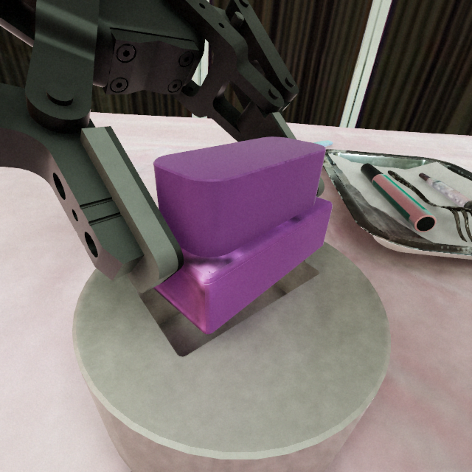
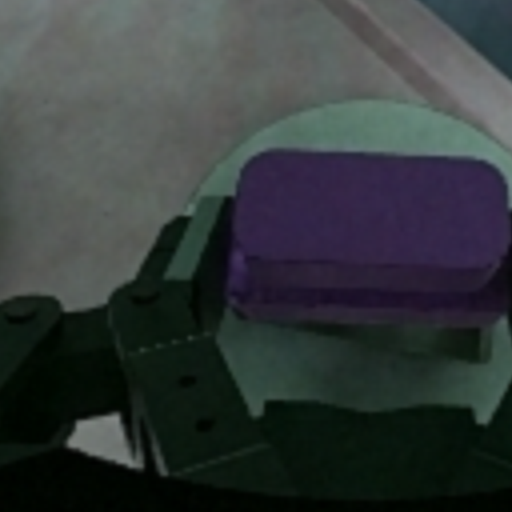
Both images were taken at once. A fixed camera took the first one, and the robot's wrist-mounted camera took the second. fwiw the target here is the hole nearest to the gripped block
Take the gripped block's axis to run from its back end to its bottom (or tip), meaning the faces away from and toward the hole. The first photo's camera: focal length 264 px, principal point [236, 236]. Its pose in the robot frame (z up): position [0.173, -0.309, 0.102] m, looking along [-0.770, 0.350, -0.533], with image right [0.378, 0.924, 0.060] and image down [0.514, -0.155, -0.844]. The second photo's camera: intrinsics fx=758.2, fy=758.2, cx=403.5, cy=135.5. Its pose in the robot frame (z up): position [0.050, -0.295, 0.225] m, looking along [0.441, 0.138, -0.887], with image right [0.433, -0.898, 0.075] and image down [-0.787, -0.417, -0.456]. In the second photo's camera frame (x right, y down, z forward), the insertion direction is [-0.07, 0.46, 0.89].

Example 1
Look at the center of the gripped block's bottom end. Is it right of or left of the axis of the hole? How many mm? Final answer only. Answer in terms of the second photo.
left, 2.0 mm

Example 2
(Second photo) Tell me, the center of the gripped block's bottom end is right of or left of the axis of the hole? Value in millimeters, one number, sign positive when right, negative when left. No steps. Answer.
-2.0

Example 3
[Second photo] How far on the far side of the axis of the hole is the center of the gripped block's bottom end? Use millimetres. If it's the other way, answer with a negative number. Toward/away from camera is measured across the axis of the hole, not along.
1.7

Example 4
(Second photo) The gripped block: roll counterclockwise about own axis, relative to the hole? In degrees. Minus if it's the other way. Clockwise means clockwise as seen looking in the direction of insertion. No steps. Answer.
8

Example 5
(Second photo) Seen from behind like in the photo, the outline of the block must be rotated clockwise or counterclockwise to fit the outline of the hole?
clockwise

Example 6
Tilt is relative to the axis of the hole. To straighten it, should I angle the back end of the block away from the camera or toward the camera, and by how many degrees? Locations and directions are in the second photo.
Away from the camera, 2 degrees

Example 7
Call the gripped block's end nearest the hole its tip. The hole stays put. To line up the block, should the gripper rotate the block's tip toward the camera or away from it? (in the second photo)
Rotate the tip 2° toward the camera.

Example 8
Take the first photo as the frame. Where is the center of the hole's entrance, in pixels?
[235, 280]

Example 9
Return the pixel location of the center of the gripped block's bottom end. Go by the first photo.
[244, 259]

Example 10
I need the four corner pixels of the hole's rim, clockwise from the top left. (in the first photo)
[135, 290], [265, 236], [321, 272], [180, 359]

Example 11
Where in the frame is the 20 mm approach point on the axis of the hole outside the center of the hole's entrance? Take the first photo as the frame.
[238, 236]

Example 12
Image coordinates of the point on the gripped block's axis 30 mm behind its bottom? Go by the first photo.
[249, 179]

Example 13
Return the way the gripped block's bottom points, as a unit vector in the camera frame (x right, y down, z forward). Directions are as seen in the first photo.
[-0.04, 0.86, 0.51]

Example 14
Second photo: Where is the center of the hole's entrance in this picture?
[374, 279]

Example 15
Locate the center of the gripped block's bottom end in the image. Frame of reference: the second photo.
[369, 260]

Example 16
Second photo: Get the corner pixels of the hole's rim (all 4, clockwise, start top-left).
[268, 199], [503, 242], [490, 365], [235, 319]

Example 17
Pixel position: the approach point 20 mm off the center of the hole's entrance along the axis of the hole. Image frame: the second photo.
[378, 255]

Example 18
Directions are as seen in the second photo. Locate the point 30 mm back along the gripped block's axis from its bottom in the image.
[373, 220]

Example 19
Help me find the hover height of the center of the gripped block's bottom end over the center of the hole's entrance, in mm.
10.3 mm

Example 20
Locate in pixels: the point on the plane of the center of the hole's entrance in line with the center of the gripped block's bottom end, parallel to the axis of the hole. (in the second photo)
[367, 272]

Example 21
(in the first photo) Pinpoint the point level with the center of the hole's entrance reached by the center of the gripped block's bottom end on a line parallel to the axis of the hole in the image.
[242, 280]
